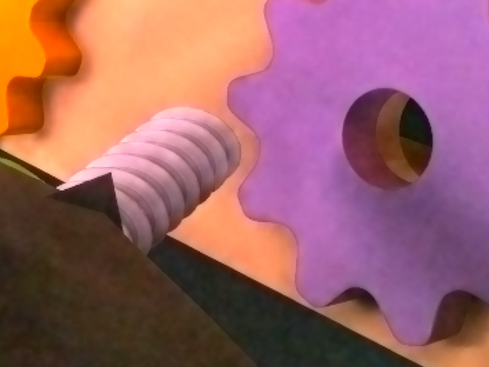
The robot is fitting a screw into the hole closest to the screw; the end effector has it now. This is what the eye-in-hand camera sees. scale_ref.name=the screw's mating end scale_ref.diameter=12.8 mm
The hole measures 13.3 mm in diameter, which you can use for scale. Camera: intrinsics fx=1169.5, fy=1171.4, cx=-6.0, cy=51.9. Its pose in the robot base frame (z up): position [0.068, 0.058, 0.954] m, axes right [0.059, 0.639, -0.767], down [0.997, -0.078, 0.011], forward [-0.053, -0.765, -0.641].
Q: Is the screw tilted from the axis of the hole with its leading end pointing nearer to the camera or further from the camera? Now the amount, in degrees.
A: further, 11 degrees

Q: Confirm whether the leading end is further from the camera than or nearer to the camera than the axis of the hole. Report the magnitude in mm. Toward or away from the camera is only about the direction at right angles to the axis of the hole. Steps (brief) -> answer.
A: Leading end at [201, 141], hole at [385, 138]
Gap along the axis ≈ 24.1 mm
Pushed straight in, it lands at [314, 131]
Its miss has a component of 69.4 px further from the camera
Scale that way ≈ 6.37 px/mm
Offset = 69.4 / 6.37 = 10.9 mm
Answer: further, 10.9 mm

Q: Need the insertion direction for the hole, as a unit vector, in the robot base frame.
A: [0.00, 0.00, -1.00]

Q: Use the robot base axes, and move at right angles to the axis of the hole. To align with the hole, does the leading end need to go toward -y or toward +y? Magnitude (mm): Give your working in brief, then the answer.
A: Move toward the bottom of the picture ≈ 1.9 mm, along [1.00, 0.06, 0.00]
Move further from the camera ≈ -10.9 mm, along [0.06, -1.00, 0.00]
y: 1.9 × 0.06 + -10.9 × -1.0 = 11.0 mm
Answer: +y, 11.0 mm

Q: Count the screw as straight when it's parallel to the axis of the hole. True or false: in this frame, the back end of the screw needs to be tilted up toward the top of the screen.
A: True

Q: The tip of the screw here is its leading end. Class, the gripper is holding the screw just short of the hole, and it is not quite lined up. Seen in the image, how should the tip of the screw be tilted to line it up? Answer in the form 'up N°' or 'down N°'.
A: down 18°

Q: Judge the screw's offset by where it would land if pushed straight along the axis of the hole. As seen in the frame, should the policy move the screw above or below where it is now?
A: Below

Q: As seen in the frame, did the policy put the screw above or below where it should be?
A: Above

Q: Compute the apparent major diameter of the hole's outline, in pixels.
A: 102 px

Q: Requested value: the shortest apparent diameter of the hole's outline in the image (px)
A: 88 px

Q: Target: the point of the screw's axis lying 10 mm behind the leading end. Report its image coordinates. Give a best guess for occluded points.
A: [166, 171]

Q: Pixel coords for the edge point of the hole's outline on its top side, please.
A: [378, 88]

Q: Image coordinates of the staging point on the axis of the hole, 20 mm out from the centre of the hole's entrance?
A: [294, 148]

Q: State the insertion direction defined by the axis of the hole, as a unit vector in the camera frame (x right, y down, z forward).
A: [0.77, -0.01, 0.64]

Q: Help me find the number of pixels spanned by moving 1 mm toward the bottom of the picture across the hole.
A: 7.6

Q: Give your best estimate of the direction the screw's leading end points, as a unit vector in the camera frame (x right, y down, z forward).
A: [0.56, -0.30, 0.77]
